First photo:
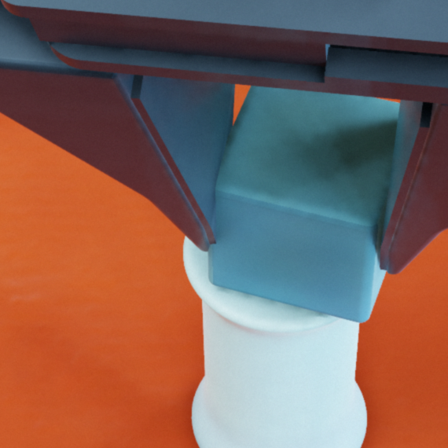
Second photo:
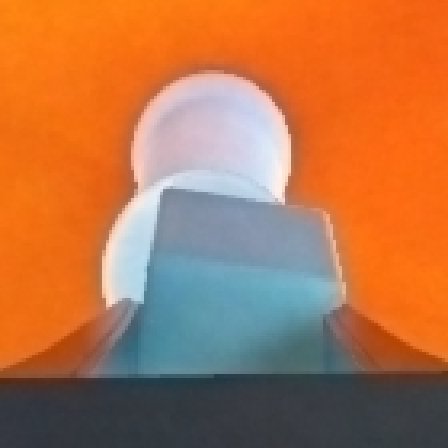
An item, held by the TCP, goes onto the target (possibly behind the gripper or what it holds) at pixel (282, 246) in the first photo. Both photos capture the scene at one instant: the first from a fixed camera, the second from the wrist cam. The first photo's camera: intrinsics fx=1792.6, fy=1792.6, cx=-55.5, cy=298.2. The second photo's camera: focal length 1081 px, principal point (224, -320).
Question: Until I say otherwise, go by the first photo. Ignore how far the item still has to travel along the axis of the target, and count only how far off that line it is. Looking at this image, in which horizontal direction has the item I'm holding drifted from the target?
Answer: To the right.
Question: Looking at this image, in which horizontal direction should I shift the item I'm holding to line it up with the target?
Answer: To the left.
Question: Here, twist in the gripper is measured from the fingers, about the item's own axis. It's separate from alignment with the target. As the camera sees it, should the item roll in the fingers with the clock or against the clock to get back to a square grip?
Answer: against the clock
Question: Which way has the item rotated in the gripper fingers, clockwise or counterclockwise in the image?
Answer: Clockwise
